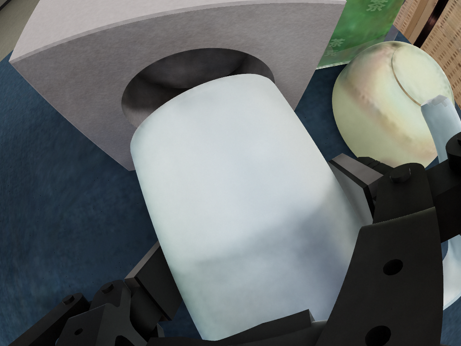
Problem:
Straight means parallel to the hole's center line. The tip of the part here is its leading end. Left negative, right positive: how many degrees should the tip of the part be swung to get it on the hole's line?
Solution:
14°
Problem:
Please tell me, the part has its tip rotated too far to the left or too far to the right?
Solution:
Too far to the left.
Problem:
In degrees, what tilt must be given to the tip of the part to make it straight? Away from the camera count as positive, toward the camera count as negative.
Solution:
+9°
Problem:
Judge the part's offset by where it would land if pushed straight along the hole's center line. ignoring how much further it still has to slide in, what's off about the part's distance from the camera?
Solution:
it's too close
